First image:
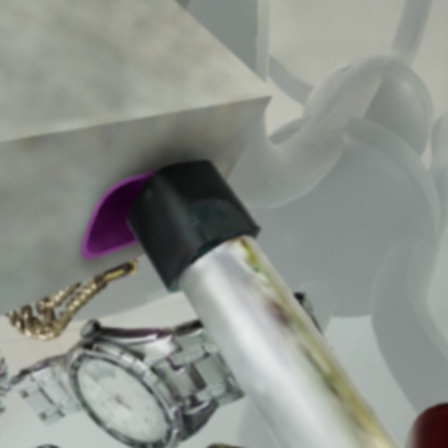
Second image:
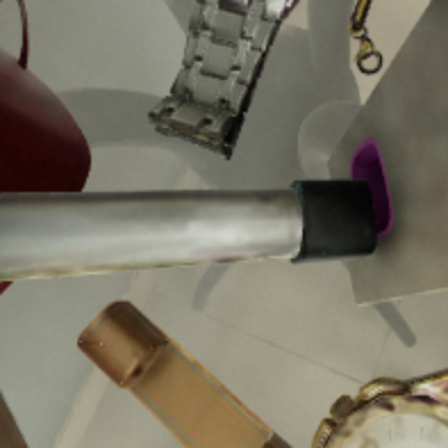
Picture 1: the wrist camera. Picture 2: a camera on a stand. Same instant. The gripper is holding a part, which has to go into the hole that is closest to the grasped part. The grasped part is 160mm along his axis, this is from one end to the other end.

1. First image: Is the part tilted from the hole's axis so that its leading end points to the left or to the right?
right
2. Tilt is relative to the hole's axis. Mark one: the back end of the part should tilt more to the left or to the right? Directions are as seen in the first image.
right
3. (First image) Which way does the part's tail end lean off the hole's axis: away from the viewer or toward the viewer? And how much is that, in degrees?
toward, 1°
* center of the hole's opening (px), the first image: [133, 213]
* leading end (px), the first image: [167, 189]
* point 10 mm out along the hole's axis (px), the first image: [172, 260]
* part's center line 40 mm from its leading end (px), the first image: [323, 424]
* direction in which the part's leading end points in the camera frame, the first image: [-0.54, -0.76, 0.36]
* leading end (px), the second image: [363, 219]
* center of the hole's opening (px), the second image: [369, 191]
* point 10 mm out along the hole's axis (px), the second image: [318, 197]
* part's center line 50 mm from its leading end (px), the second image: [67, 233]
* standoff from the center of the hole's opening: 0.5 mm
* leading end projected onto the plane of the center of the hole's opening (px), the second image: [365, 219]
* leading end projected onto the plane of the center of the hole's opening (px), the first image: [165, 187]
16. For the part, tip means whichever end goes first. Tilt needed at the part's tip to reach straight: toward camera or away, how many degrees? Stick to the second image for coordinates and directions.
Toward, 5°
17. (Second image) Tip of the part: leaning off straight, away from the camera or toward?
Away
